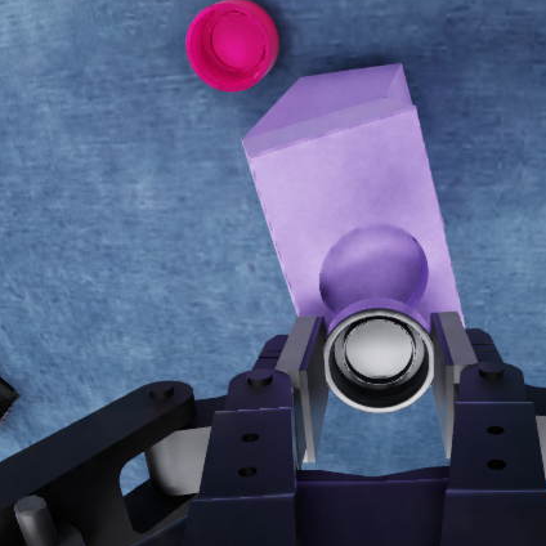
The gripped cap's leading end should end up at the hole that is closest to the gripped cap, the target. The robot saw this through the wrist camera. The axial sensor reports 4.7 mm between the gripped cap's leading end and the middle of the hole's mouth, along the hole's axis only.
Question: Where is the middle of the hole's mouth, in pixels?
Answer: [375, 278]
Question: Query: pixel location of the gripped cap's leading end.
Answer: [379, 347]
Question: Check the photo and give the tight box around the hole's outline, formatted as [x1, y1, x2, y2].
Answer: [319, 224, 428, 330]
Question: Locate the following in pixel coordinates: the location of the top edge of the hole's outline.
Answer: [374, 223]
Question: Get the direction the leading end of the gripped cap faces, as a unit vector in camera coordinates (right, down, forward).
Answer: [-0.05, -0.18, 0.98]
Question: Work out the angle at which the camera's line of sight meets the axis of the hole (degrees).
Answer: 25°
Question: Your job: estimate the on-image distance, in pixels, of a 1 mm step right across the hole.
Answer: 3.7
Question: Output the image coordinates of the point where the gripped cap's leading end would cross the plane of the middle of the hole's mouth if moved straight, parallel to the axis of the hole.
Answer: [374, 340]
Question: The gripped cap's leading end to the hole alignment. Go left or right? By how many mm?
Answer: Right, 1 mm
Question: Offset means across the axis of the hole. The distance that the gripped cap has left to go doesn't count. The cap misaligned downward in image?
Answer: Yes
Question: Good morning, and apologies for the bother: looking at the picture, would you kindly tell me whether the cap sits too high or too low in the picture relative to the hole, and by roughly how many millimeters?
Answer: Too low, by 18 mm
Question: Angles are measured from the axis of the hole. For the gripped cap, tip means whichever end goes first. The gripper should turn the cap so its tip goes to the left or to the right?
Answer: So the tip goes to the left.
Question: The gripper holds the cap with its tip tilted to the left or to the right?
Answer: The tip is tilted to the right.
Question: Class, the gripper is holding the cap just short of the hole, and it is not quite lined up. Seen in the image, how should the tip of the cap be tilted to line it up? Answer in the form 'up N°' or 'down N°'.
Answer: up 5°
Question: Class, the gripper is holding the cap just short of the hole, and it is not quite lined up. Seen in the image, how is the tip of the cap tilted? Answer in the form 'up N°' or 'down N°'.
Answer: down 5°
